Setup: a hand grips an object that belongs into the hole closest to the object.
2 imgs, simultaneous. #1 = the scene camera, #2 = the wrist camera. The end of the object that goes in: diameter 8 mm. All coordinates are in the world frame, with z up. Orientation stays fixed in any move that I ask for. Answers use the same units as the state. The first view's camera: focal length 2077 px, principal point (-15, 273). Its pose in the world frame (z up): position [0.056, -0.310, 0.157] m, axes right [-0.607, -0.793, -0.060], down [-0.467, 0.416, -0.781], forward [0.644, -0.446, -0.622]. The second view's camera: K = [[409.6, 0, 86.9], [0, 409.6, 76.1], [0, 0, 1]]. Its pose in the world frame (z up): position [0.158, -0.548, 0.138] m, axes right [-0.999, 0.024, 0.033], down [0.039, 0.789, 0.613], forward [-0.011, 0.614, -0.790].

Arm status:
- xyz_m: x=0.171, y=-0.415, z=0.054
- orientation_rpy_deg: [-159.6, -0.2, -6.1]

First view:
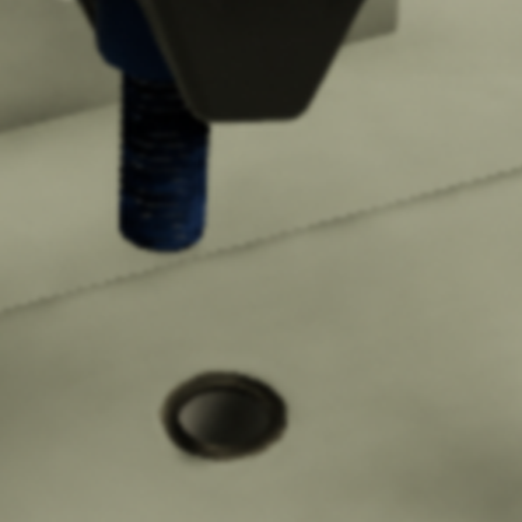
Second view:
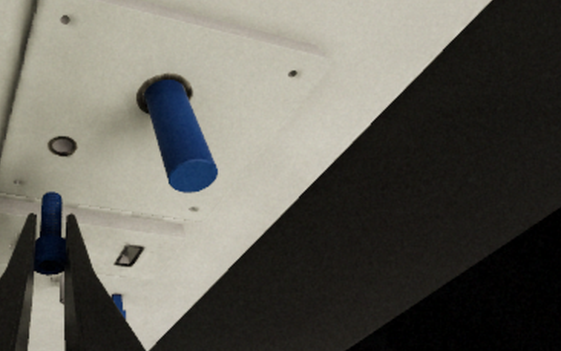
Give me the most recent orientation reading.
[-159.6, -0.2, -6.1]
